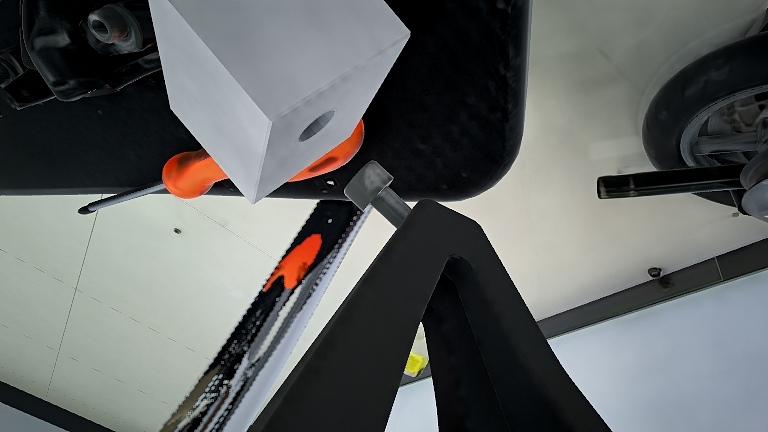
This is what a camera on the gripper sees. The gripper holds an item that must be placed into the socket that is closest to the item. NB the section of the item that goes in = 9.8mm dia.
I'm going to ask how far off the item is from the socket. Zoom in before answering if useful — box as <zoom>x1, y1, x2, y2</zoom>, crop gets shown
<zoom>240, 60, 430, 250</zoom>
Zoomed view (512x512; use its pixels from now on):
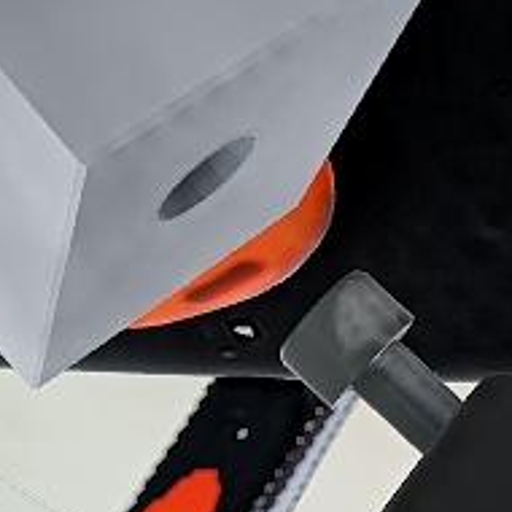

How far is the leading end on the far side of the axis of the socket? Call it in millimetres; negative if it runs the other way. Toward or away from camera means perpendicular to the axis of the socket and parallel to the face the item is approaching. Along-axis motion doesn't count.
-3

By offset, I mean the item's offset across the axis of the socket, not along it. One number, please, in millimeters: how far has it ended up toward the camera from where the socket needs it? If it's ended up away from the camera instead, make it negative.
+3 mm

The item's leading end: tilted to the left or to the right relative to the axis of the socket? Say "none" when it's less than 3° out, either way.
Left

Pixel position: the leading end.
[317, 311]

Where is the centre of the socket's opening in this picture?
[206, 178]

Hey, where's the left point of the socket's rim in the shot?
[158, 220]

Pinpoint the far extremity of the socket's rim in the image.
[216, 190]

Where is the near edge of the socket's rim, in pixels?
[195, 166]

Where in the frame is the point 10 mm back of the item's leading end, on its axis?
[410, 397]

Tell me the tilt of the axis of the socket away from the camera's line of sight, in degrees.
76

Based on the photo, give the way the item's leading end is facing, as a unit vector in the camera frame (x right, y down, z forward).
[-0.73, -0.68, 0.01]

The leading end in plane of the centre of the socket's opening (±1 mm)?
No

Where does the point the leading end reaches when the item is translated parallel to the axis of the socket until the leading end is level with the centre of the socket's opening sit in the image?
[200, 172]

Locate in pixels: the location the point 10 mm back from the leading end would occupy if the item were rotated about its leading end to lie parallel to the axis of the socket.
[399, 408]

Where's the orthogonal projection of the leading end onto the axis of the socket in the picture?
[320, 313]

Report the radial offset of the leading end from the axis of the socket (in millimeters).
3
